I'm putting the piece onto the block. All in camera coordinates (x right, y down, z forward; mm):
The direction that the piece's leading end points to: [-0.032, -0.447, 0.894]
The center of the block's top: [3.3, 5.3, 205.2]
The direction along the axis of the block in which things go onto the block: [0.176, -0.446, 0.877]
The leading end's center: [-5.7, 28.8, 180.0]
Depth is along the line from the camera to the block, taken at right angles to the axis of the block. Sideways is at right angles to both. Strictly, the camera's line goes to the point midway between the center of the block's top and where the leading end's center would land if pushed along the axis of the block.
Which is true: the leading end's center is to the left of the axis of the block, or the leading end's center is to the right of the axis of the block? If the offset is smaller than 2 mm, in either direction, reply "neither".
neither
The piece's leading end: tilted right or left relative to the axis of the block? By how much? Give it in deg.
left, 11°
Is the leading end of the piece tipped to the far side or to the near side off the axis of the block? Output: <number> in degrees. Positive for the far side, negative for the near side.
+4
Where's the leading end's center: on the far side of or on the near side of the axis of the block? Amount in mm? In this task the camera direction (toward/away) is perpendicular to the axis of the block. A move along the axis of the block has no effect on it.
far side, 10 mm
